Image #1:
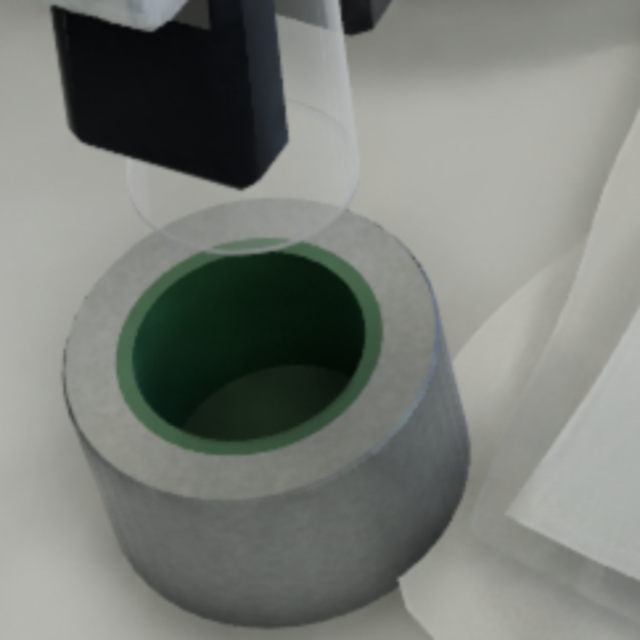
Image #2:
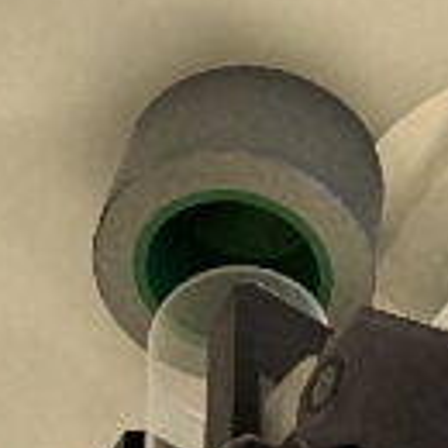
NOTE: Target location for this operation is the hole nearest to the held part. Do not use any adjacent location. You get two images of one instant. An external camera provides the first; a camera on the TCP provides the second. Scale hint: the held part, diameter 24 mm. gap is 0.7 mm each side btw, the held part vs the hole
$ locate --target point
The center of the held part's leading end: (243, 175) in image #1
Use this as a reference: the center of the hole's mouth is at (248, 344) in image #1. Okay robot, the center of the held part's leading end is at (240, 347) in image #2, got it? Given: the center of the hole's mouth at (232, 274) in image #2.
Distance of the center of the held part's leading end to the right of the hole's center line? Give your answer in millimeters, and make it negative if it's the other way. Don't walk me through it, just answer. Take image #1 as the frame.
4.7

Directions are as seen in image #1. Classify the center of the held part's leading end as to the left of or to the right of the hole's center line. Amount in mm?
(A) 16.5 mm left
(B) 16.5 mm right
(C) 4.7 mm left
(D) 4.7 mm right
D

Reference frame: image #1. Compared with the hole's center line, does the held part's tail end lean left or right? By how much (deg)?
8° right

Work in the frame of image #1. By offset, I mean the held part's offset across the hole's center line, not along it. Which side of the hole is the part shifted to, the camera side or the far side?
The far side, 4.3 mm.

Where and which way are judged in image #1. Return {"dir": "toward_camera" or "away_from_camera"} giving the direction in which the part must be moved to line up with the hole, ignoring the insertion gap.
{"dir": "toward_camera"}

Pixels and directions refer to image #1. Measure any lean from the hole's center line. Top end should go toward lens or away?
toward

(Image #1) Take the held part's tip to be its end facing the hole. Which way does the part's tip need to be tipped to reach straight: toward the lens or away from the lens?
Away from the lens, by 7°.
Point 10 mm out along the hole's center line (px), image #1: (230, 287)
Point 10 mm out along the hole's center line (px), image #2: (222, 318)
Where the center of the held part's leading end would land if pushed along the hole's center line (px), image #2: (260, 248)
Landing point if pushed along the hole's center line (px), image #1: (281, 301)

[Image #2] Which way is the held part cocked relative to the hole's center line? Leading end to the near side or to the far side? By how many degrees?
9° to the far side

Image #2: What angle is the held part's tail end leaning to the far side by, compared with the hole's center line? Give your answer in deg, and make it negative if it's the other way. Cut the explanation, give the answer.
-9

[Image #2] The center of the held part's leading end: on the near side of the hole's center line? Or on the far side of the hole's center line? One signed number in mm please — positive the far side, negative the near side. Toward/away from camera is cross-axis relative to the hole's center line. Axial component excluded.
-5.5
